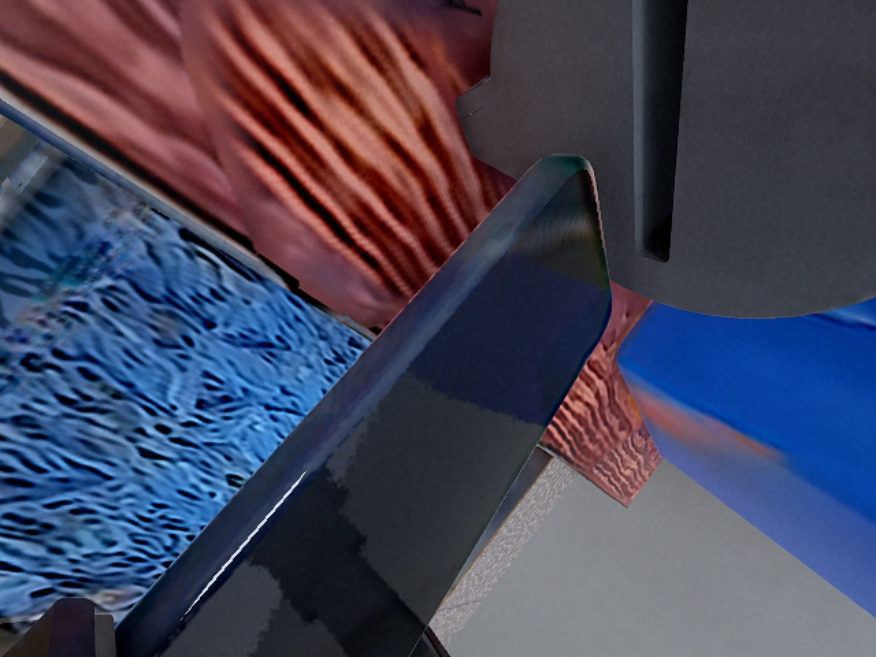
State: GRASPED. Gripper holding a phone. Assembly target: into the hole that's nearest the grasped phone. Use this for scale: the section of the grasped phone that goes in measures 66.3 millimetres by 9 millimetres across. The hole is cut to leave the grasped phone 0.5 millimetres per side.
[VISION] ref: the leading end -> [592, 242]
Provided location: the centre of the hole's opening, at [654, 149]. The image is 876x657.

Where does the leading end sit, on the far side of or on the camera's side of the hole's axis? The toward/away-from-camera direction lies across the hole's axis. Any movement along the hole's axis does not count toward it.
Far side

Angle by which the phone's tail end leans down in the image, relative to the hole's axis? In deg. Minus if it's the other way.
10

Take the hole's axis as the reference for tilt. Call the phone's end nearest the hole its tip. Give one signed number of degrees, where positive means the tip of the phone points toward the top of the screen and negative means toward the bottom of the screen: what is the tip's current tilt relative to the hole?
10

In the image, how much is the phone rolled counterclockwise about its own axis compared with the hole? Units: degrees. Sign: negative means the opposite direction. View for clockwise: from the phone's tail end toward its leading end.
-1

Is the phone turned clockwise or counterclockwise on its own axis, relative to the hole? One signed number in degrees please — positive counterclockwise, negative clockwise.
-1

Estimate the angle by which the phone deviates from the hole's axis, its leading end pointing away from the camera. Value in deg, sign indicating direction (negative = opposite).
1

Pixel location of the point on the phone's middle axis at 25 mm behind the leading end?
[543, 312]

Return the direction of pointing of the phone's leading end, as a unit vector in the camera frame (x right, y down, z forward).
[0.59, -0.77, 0.24]

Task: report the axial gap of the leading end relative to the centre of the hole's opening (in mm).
14
